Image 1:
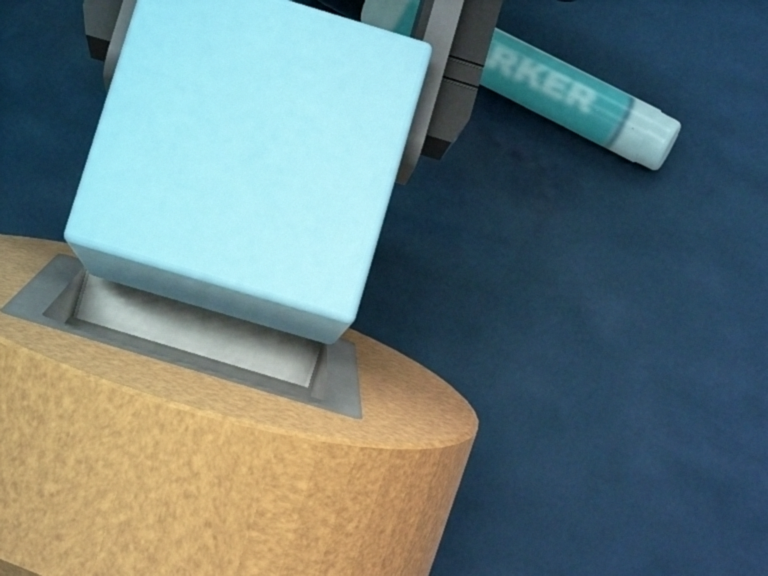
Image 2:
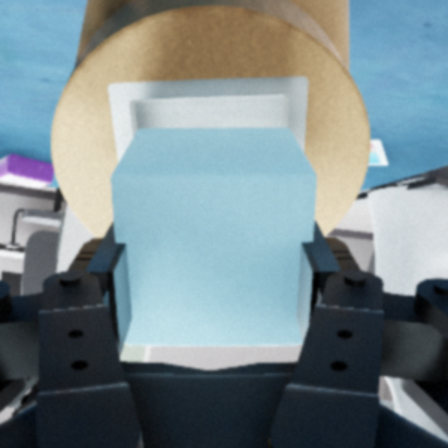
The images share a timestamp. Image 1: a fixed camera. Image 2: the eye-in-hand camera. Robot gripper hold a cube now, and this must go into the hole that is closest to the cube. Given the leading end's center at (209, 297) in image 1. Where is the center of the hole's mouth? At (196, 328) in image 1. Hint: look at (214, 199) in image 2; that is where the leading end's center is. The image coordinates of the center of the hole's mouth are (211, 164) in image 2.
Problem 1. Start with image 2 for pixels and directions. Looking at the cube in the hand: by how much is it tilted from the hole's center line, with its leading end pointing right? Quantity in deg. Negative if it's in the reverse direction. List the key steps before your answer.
Leading end at (214, 199)
30 mm back along its center line: (214, 235)
If it were straight, that would be at (216, 260)
The difference has a component of 1.2 px left
At about 3.46 px/mm, that's 1.2 / 3.46 = 0.3 mm
Its tail end leans asin(0.3 / 30) = 1° that way, so its leading end points right
Final answer: 1
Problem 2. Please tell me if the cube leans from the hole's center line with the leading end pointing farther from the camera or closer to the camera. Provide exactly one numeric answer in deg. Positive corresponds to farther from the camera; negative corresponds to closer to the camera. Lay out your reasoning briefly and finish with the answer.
If it were straight, the cube would be seen about 37° from end-on
It's seen about 20° from end-on
Its tail end leans 37 - 20 = 17° closer to the camera, so its leading end points farther from the camera
Final answer: 17
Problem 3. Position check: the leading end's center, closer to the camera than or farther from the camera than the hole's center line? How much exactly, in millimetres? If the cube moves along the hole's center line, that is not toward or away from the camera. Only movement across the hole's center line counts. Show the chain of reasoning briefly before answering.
Image 2: leading end at (214, 199), hole at (211, 164)
Image 1: leading end at (209, 297), hole at (196, 328)
Let g be the gap along the axis, d the offset away from image 2's camera, and s the offset to the right in image 2
s ≈ 0.8 mm
In image 2 it looks 11.9 mm out along the axis: 0.55 g + 0.84 d = 11.9
In image 1 it looks 6.0 mm out along the axis: 0.98 g - 0.21 d - 0.01 s = 6.0
Solving: g = 8.0 mm, d = 8.9 mm
Final answer: farther, 8.9 mm
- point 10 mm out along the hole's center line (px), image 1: (212, 278)
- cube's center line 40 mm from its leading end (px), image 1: (272, 89)
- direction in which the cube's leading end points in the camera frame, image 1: [-0.27, 0.95, -0.13]
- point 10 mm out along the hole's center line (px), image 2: (211, 181)
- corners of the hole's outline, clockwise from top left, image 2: (128, 100), (288, 94), (282, 219), (144, 224)
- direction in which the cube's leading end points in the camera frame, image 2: [0.03, -0.30, 0.95]
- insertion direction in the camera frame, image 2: [0.01, -0.56, 0.83]
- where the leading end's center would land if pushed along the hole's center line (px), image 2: (214, 185)
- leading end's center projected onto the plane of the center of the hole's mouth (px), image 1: (196, 339)
